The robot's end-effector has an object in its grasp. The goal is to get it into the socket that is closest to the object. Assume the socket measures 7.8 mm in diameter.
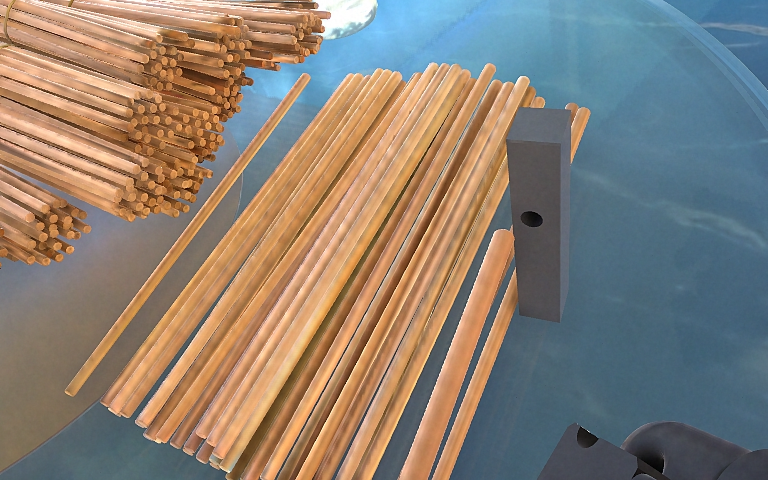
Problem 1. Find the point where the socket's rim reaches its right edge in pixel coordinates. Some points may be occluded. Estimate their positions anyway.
(542, 222)

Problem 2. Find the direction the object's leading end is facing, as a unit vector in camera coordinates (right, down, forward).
[0.38, -0.71, 0.59]

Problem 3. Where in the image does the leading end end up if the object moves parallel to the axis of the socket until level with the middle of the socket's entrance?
(514, 208)

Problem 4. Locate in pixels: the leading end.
(504, 235)

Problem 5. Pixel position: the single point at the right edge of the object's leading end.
(514, 239)

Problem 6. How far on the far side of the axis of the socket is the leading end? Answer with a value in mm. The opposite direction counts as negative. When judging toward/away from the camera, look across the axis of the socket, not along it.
-3

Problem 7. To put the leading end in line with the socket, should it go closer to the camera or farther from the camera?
Farther

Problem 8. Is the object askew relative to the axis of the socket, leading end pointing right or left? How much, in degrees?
Right, 1°

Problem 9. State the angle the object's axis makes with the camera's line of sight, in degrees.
49°

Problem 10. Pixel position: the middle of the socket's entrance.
(531, 219)

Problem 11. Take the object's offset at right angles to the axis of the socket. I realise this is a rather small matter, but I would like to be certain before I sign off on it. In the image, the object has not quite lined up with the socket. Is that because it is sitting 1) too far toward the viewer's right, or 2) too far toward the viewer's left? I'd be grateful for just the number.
2

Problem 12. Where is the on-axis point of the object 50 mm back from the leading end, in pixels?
(458, 358)

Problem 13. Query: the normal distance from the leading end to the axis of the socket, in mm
7 mm
